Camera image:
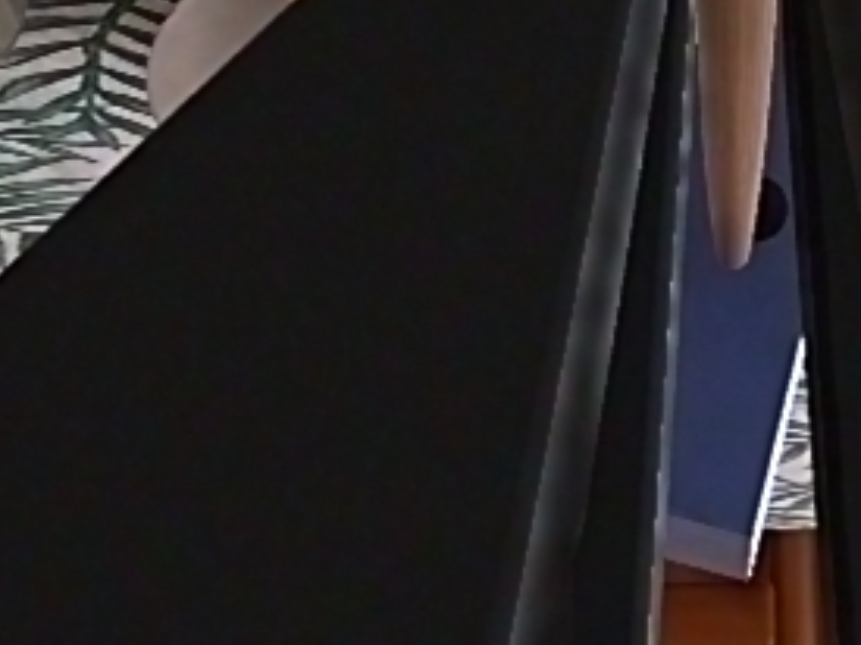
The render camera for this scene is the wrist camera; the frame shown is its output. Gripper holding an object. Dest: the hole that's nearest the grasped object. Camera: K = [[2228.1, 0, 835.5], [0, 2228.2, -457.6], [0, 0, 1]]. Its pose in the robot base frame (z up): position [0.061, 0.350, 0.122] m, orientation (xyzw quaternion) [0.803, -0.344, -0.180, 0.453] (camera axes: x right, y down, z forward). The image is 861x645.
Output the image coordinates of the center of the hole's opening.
[754, 208]

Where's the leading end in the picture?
[732, 253]

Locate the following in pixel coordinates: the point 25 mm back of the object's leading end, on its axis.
[733, 209]

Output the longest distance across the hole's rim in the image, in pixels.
68

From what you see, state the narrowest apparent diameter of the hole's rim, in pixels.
66

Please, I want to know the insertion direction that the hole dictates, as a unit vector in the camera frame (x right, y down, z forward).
[-0.05, 0.53, 0.85]

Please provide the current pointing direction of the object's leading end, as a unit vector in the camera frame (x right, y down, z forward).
[-0.04, 0.46, 0.89]

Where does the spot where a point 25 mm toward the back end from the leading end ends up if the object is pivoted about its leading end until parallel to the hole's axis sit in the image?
[734, 188]

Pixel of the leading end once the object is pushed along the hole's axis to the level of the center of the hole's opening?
[732, 265]

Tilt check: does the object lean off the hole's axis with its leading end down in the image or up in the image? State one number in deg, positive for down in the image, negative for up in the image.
-5

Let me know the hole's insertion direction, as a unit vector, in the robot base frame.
[-0.75, -0.66, 0.00]

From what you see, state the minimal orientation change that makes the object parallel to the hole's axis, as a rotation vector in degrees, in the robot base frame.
[-3, 3, 0]

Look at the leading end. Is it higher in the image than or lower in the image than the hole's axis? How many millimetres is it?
6.2 mm lower

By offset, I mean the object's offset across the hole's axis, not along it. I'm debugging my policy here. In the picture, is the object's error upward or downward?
Downward

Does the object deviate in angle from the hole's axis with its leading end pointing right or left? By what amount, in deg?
0°

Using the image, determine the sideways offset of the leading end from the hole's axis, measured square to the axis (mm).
6.6
